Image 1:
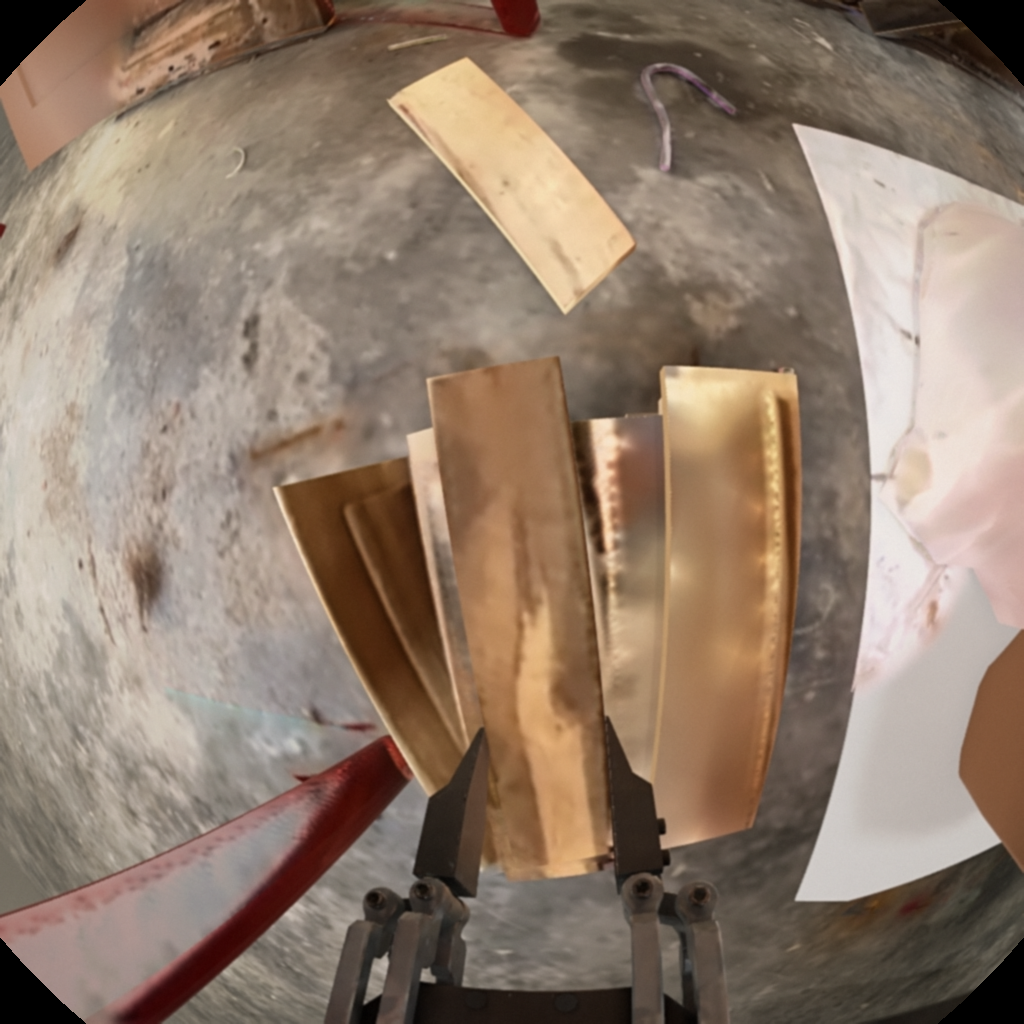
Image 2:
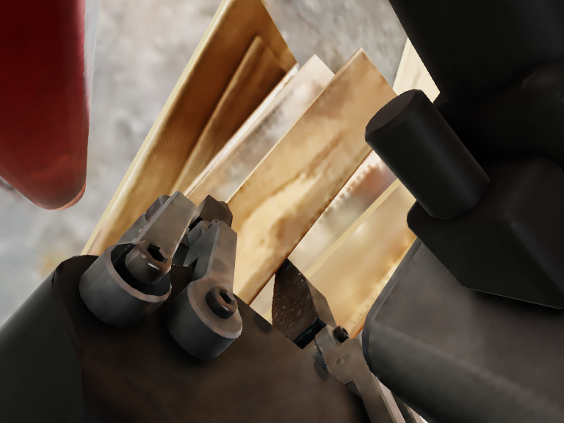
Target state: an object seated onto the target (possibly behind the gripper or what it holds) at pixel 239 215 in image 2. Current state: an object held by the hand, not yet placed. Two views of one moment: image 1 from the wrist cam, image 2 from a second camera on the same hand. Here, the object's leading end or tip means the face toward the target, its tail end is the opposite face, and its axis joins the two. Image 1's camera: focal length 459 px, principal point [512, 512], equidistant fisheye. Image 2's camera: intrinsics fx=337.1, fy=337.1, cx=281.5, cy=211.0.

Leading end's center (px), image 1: [539, 645]
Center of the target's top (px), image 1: [524, 692]
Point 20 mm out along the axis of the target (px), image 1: [517, 716]
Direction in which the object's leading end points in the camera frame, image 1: [0.16, -0.01, 0.99]
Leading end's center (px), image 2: [285, 196]
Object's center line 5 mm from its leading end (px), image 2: [289, 195]
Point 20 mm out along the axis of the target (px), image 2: [250, 215]
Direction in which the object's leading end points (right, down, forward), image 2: [-0.39, 0.04, 0.92]
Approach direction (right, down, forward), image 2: [-0.38, 0.01, 0.93]
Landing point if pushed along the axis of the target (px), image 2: [277, 197]
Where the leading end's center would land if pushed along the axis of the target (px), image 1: [542, 635]
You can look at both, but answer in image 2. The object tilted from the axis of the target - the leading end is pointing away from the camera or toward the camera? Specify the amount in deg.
Toward, 1 degree
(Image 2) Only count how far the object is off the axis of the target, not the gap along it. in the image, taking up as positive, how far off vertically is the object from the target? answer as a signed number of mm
+8.1 mm
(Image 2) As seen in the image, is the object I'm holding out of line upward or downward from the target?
upward
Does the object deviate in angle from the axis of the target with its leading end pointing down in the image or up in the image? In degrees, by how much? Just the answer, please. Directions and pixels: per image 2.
Down, 2 degrees
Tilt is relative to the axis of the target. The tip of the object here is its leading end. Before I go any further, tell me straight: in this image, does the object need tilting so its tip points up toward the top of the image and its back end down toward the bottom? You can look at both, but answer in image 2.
Yes
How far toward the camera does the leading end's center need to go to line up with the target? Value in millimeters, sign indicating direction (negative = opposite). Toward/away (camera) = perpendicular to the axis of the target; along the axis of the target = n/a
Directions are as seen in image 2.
22.5
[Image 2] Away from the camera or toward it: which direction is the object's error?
Away from the camera.
